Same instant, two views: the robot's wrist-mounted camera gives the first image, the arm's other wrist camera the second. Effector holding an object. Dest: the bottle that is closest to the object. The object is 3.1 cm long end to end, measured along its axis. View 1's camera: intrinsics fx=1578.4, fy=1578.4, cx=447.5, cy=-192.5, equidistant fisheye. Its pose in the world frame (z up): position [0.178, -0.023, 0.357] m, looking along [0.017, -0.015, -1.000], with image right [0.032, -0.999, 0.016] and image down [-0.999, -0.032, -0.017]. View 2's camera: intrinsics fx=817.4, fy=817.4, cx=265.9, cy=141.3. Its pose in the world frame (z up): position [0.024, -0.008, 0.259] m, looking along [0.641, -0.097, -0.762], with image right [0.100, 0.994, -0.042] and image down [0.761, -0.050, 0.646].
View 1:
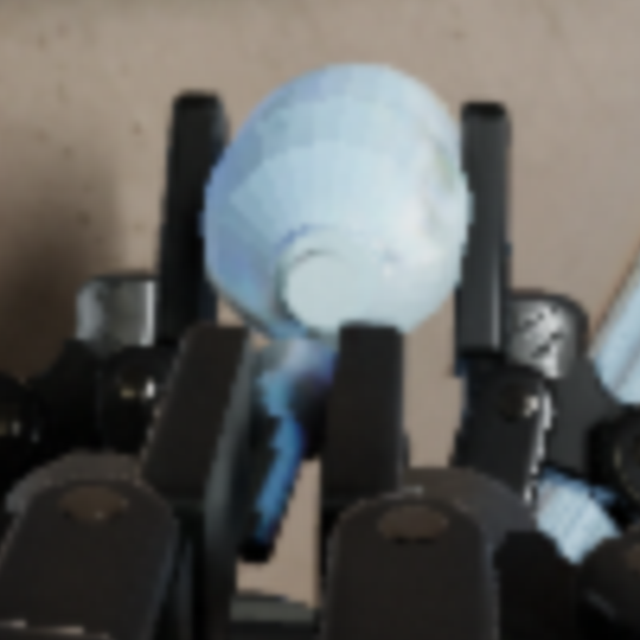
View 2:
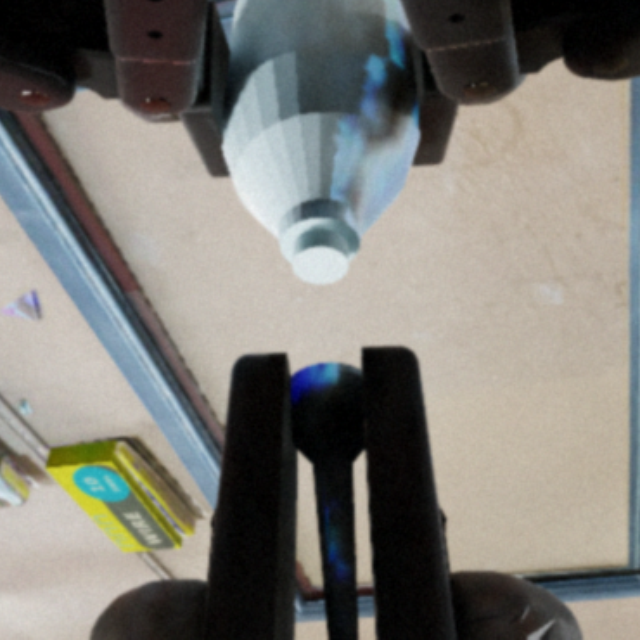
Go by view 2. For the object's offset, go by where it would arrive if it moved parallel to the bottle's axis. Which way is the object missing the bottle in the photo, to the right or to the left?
It's missing it to the right.
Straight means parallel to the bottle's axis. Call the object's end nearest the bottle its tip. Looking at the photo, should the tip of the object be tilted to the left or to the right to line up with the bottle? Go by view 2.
To the right.
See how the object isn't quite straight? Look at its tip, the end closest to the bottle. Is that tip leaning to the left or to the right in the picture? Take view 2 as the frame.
Left
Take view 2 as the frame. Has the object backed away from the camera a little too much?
No
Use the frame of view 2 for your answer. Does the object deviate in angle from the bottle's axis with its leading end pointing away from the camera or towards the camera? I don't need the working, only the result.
Away
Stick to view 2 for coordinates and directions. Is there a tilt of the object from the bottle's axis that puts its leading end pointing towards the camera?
No
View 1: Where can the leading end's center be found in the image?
[296, 393]
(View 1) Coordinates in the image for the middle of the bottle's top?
[322, 291]
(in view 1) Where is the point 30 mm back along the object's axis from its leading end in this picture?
[254, 538]
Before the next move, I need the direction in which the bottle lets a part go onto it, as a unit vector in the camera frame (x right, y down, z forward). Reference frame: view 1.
[-0.02, 0.02, 1.00]
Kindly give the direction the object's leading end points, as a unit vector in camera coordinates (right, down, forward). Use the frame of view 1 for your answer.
[0.03, -0.09, 1.00]
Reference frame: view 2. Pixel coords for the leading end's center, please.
[328, 396]
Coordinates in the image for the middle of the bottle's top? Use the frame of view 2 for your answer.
[320, 266]
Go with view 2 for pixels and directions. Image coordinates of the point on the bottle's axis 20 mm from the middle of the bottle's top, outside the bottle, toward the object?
[321, 375]
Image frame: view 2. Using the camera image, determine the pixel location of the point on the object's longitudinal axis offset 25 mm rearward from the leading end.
[342, 589]
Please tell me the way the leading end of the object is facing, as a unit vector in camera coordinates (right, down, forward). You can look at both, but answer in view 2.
[0.01, -0.56, 0.83]
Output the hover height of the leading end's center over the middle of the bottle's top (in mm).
25.7 mm
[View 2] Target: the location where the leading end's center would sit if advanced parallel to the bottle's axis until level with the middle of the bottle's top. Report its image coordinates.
[325, 249]
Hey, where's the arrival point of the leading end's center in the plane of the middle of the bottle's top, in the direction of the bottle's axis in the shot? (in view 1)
[312, 320]
